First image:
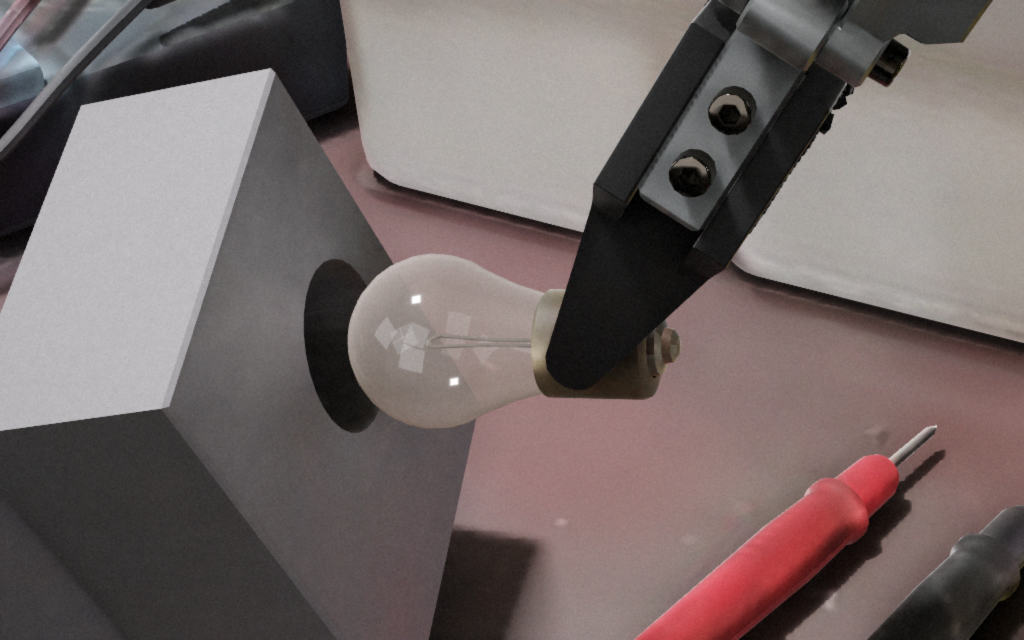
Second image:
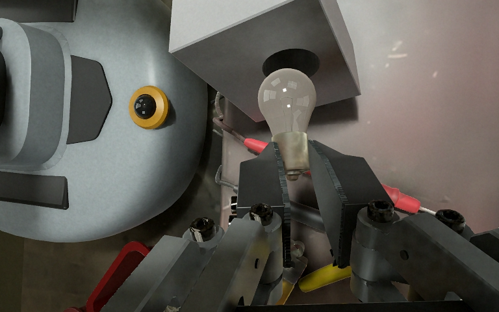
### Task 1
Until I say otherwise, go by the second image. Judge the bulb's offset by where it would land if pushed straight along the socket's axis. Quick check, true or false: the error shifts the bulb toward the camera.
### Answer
True
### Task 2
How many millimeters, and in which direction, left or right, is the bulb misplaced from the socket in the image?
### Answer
3 mm, left
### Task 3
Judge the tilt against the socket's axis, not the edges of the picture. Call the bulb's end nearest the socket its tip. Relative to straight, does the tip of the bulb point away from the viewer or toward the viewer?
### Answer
toward
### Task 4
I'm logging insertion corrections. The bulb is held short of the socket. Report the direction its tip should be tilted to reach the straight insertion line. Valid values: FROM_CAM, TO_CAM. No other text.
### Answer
FROM_CAM
